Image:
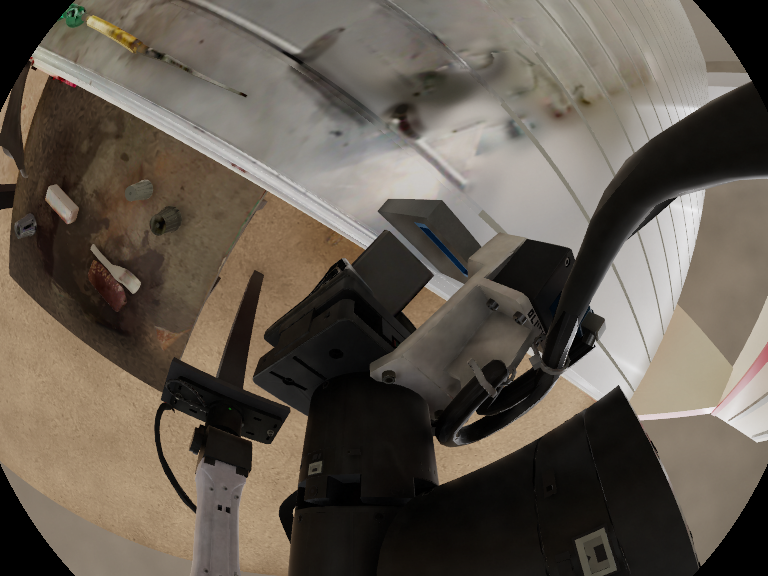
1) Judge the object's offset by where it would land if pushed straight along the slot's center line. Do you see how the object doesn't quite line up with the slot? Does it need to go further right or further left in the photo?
It needs to go further right.
